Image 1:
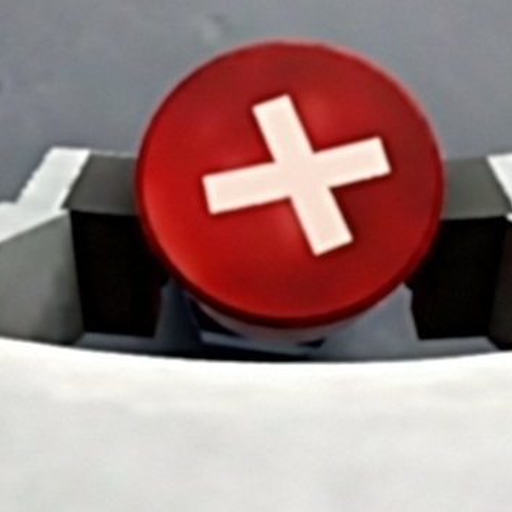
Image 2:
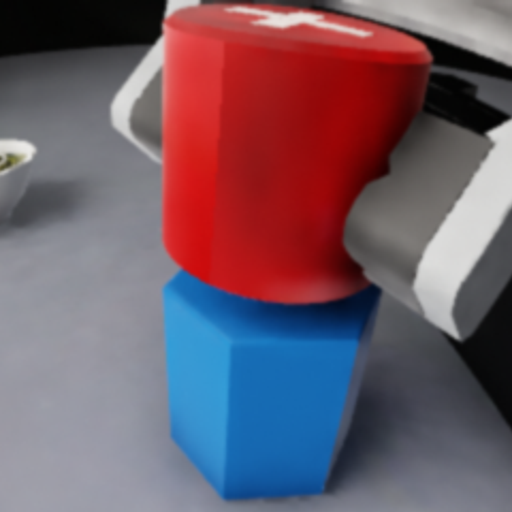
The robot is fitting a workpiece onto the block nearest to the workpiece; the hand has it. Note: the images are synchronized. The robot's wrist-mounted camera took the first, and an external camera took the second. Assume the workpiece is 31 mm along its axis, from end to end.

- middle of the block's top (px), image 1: x=274, y=244
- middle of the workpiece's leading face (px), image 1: x=286, y=234
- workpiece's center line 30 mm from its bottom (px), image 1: x=289, y=176
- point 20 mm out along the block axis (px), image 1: x=287, y=214
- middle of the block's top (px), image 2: x=276, y=280
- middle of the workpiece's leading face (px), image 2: x=273, y=241
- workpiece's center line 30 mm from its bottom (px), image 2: x=299, y=27
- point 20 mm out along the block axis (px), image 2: x=286, y=148
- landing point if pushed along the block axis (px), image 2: x=270, y=278
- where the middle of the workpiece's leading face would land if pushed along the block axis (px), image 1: x=282, y=242
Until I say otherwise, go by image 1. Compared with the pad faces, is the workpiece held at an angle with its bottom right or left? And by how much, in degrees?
0°
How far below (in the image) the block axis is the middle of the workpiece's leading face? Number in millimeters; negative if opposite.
-0.2
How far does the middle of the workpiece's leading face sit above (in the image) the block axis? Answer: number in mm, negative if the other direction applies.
+0.2
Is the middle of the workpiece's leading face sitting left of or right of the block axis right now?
right
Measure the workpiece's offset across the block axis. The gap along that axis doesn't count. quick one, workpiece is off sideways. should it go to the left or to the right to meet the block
to the left
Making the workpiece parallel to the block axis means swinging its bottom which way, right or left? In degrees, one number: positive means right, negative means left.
-5
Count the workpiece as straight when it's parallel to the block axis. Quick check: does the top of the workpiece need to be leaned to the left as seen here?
No.
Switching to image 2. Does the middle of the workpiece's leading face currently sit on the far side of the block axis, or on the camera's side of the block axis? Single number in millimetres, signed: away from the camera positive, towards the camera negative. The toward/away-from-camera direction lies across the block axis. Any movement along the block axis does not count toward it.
+0.6
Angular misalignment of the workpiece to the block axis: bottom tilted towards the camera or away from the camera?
away
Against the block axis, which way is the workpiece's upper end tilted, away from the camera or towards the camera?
towards
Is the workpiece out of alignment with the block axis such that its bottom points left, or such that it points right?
left
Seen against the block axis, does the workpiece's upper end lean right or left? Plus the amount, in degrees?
right, 3°
